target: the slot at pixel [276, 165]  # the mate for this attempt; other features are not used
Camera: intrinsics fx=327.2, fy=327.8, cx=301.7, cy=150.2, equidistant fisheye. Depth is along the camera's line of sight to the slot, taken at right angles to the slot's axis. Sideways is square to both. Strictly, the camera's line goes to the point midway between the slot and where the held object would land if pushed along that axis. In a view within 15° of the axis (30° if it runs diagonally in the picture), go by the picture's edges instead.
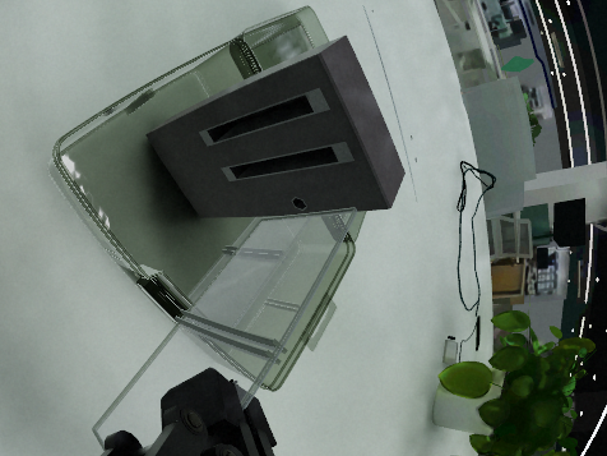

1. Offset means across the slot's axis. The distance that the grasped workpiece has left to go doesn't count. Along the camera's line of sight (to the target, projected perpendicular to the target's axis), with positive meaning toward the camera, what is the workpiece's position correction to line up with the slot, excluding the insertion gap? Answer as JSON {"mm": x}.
{"mm": 6.8}
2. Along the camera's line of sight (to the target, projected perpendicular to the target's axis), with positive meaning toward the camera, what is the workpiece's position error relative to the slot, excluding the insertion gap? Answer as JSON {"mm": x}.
{"mm": -6.8}
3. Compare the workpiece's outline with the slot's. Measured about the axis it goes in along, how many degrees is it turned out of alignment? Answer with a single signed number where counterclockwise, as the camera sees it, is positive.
+3 degrees
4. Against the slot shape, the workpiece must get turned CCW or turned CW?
CW
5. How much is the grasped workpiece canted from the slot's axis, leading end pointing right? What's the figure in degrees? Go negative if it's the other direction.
-1
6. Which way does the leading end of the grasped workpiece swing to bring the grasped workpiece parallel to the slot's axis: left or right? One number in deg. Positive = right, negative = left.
1
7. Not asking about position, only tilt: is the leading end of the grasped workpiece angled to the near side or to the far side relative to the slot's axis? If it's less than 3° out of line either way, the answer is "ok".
ok
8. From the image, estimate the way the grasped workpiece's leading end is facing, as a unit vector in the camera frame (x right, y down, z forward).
[0.45, -0.54, 0.71]
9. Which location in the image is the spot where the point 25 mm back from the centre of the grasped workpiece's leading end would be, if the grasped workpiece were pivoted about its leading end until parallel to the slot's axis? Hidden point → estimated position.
[269, 263]
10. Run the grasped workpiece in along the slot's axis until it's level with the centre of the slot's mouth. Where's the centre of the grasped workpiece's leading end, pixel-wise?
[309, 206]
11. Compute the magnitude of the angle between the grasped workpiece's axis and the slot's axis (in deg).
1
